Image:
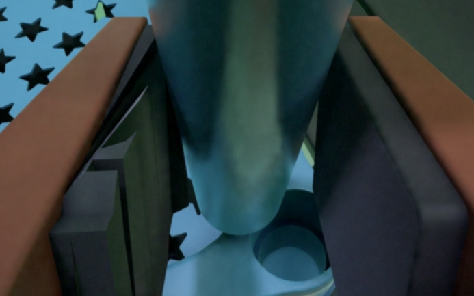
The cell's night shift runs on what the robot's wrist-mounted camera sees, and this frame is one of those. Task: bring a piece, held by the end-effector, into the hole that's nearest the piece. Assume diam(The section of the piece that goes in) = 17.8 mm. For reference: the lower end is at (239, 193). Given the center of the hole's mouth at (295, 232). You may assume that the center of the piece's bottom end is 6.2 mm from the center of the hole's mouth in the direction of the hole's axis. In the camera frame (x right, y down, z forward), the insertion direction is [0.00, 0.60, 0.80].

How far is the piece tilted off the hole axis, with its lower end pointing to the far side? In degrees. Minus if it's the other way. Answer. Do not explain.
5.9
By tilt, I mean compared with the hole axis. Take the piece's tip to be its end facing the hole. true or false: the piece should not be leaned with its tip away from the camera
true
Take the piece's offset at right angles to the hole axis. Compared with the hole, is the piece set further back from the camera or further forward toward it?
Further back
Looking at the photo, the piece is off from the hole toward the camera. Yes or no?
No
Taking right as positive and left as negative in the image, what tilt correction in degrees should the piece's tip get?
3.7°
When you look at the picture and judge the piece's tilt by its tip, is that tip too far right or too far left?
The tip is too far left.
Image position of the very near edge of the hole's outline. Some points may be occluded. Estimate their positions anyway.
(297, 280)
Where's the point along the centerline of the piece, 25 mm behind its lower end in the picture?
(241, 146)
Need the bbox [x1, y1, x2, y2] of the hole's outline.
[249, 189, 341, 280]
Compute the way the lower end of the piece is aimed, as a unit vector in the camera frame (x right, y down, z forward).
[-0.07, 0.51, 0.86]
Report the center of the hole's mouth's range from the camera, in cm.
10.9 cm
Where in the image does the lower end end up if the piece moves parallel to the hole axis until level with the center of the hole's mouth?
(240, 205)
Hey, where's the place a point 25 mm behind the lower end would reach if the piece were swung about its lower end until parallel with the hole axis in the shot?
(232, 132)
